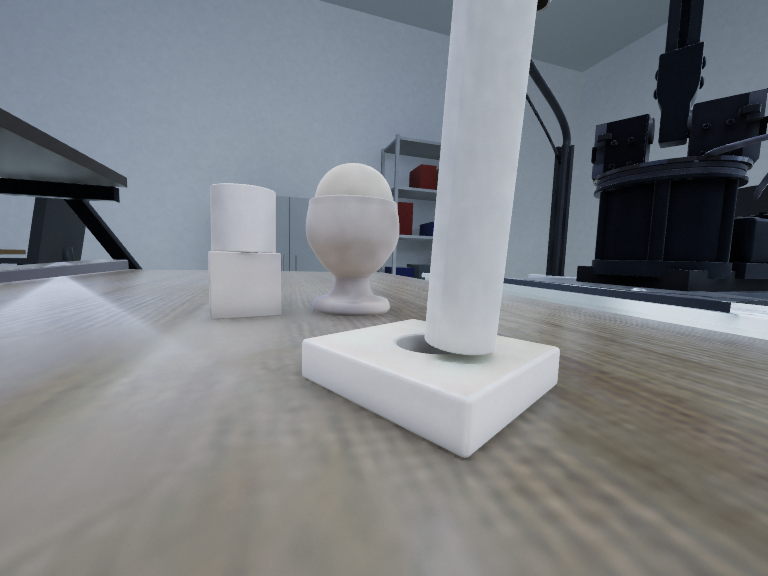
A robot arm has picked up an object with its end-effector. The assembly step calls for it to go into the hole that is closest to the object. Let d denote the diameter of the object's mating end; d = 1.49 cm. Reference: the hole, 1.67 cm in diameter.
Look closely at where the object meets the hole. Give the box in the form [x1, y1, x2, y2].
[270, 90, 730, 550]
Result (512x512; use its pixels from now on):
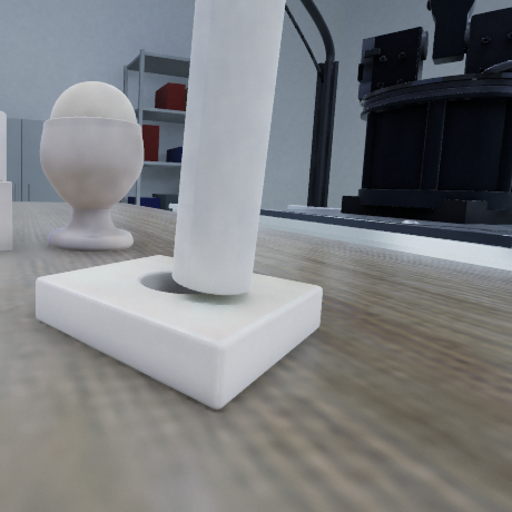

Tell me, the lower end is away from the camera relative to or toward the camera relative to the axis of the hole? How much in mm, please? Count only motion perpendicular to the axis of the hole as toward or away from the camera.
Toward, 7.2 mm

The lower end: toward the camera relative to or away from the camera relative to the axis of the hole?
Toward

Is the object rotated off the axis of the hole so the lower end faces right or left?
Left

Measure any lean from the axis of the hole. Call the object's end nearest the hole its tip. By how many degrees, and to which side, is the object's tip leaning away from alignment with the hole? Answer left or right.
4 degrees, left

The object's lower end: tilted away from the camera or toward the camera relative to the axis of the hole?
Away

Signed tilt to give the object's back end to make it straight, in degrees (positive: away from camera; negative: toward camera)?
+3°

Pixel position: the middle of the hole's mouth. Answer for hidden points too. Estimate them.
x=180, y=281

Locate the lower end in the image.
x=210, y=281

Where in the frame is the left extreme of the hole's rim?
x=140, y=278

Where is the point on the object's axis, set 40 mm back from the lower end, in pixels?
x=236, y=62

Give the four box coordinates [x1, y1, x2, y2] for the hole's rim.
[140, 271, 221, 293]

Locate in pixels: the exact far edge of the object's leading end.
x=209, y=270

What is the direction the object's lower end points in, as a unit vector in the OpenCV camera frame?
[-0.08, 0.98, 0.16]

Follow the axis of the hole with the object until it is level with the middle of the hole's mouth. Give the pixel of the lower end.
x=209, y=293
